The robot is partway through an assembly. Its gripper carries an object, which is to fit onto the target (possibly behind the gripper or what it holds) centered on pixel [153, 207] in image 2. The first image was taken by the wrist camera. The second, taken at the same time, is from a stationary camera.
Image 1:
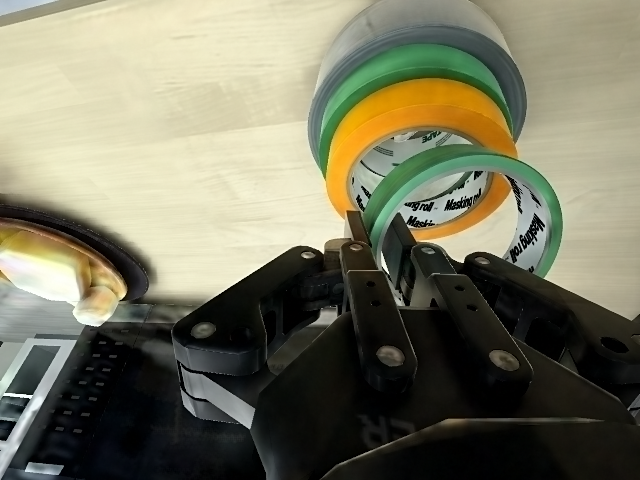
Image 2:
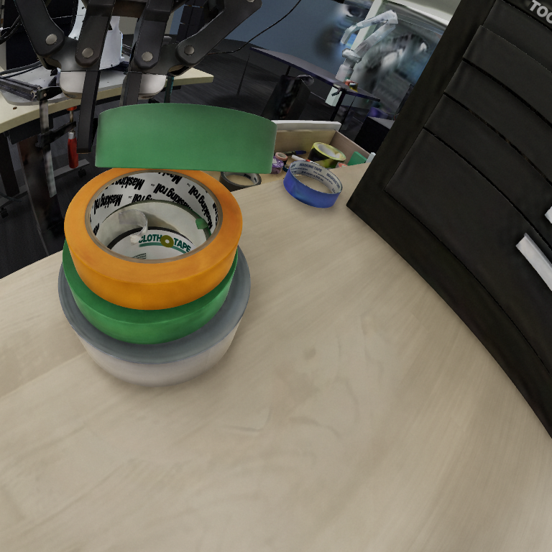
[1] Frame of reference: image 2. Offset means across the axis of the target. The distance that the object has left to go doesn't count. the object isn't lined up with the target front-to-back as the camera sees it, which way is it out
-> back, away from the camera
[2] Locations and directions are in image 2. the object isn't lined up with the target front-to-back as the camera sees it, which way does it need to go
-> forward, toward the camera
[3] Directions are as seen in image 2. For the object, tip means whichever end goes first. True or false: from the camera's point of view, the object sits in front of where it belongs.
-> False
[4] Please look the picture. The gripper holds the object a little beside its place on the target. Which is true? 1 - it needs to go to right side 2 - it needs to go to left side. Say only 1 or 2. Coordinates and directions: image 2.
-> 2
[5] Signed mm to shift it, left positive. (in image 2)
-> 14 mm
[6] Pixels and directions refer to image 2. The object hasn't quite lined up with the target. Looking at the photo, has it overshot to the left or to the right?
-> It has overshot to the right.
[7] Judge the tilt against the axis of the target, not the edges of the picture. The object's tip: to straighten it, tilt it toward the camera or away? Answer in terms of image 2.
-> Away, by 29°.
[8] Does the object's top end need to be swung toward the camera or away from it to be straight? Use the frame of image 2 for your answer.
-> The top end needs to be swung toward the camera.
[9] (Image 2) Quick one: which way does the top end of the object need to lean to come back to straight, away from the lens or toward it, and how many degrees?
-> Toward the lens, 29°
